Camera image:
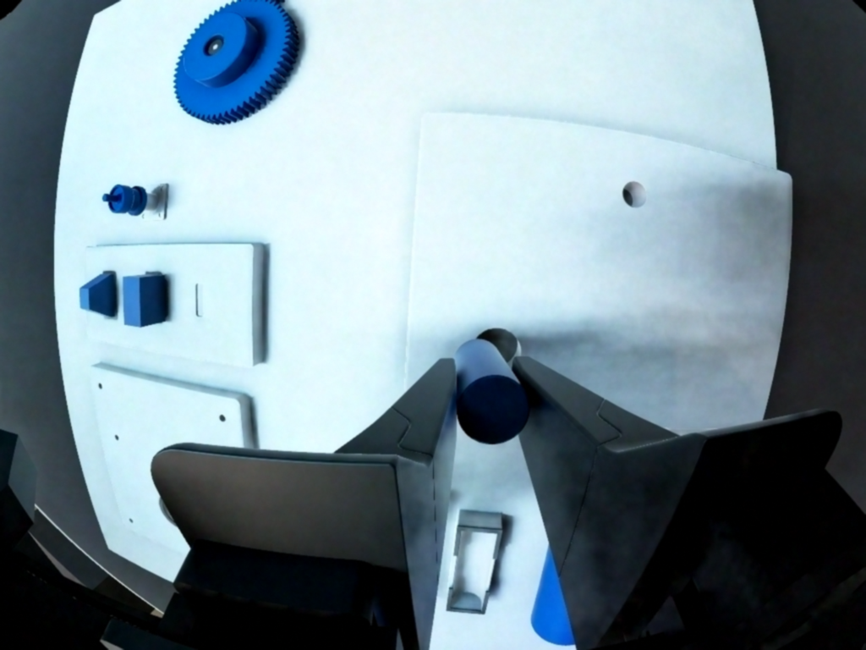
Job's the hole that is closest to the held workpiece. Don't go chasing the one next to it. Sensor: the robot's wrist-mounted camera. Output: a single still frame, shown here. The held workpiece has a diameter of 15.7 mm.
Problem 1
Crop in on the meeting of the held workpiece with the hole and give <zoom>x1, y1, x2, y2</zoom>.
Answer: <zoom>380, 300, 550, 470</zoom>
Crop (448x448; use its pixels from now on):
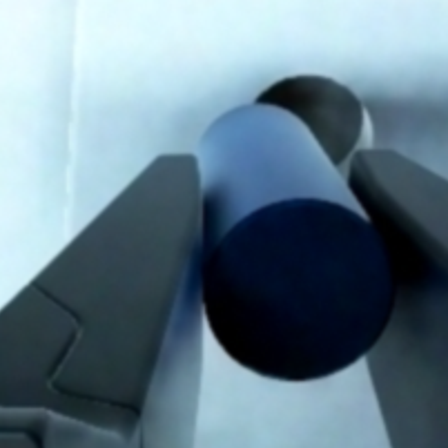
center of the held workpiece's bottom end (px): (257, 165)
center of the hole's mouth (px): (307, 140)
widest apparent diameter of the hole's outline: 131 px
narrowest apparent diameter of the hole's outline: 126 px
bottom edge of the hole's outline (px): (305, 203)
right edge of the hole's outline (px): (372, 141)
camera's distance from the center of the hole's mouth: 13.9 cm
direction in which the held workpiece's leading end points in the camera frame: [0.03, -0.12, 0.99]
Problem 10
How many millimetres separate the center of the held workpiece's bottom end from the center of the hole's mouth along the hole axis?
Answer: Can't tell exactly from nearly end-on: about 0 to 13 mm. A look from the side would settle it.
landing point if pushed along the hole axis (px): (257, 155)
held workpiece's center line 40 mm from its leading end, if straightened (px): (251, 277)
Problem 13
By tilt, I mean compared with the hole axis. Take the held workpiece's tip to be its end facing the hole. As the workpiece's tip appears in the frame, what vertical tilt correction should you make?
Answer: Tip tilted up
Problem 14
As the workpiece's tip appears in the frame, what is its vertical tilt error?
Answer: Tip tilted down
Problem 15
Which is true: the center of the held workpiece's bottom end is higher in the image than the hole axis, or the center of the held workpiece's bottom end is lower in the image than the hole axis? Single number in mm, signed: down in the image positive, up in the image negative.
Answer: 2.1
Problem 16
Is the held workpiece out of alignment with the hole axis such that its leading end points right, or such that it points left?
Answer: left
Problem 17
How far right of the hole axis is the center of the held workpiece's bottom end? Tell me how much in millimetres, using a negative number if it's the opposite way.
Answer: -6.4
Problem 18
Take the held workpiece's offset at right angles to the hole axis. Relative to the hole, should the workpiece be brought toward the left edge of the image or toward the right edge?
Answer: It should be brought toward the right edge.
